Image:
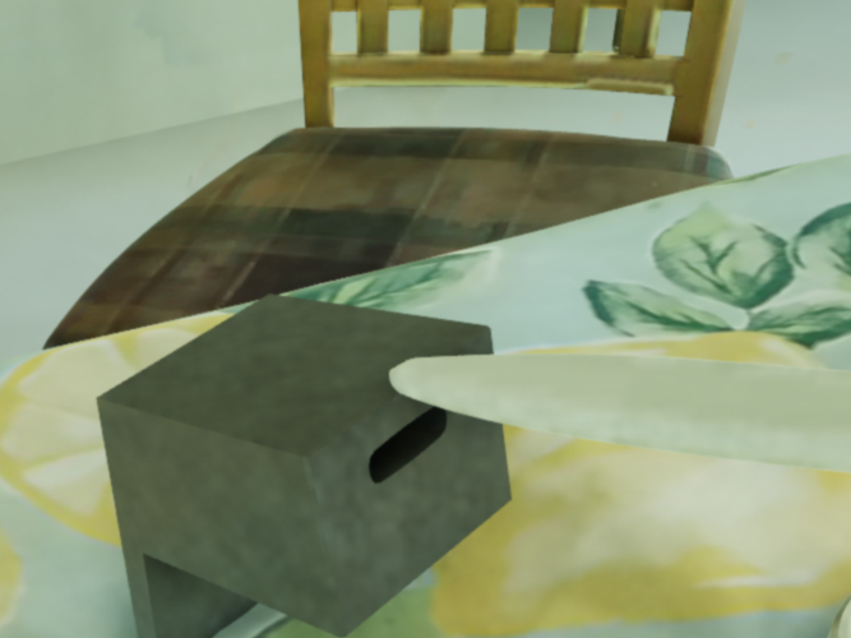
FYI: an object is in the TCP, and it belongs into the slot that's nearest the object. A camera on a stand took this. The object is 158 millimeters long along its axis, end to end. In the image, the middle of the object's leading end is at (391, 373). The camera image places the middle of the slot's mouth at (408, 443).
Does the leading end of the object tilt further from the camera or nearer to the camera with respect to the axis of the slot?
Nearer

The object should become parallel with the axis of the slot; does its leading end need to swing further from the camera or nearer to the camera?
Further

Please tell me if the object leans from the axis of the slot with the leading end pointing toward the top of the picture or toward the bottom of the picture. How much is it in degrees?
Down, 4°

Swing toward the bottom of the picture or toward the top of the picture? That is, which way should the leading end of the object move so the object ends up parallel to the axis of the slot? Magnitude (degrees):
Up, 4°

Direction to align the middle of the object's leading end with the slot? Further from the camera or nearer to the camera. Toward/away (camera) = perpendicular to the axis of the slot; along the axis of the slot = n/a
Further

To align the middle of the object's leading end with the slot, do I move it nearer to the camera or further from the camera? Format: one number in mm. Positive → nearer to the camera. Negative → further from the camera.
-7
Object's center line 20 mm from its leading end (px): (579, 394)
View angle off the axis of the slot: 54°
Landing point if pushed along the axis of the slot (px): (383, 372)
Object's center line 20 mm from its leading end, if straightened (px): (568, 408)
